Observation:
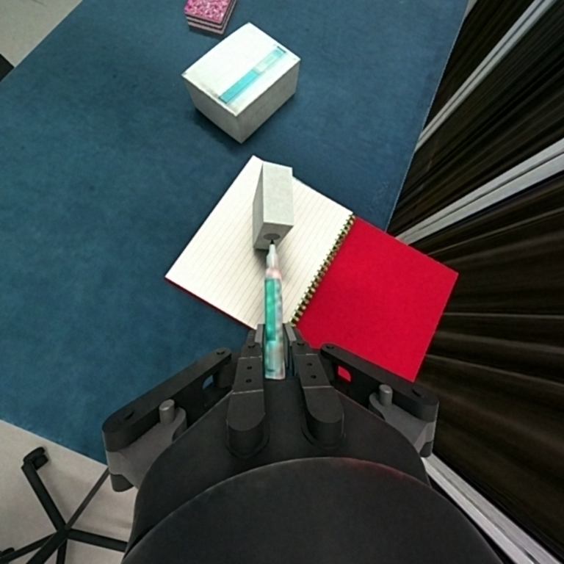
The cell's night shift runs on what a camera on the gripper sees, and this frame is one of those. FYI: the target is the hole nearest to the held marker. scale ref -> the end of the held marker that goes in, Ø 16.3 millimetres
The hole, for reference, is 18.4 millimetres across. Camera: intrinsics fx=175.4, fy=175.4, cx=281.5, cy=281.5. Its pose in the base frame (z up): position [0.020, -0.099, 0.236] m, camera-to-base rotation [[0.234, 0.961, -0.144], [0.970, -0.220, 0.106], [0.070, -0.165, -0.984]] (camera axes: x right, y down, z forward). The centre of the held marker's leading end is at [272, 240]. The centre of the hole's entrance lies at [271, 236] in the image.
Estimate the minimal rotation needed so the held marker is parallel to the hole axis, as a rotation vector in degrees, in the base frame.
[1, 3, 0]
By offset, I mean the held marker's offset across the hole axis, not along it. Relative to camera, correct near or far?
Far
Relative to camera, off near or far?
Near
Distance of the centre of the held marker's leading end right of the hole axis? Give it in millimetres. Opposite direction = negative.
0.3
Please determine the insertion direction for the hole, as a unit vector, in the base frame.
[-0.98, 0.21, 0.00]
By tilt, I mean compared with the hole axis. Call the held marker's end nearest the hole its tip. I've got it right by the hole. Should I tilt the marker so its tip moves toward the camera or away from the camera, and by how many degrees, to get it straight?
Tip toward the camera, 3°
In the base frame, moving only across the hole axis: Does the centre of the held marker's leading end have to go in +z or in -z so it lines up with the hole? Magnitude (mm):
Can't tell exactly from this view: somewhere between 15.0 mm -z and 3.0 mm -z. I'd look again from closer, or from another side.
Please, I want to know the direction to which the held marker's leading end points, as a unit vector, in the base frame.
[-0.98, 0.21, -0.05]
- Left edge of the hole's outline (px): [263, 237]
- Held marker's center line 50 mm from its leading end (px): [273, 288]
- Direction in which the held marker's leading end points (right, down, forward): [-0.03, -0.98, 0.21]
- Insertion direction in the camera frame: [-0.03, -0.99, 0.16]
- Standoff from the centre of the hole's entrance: 6.9 mm
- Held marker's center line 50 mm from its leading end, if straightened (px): [273, 288]
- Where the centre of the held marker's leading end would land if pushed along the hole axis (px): [272, 233]
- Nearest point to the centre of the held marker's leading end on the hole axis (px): [272, 243]
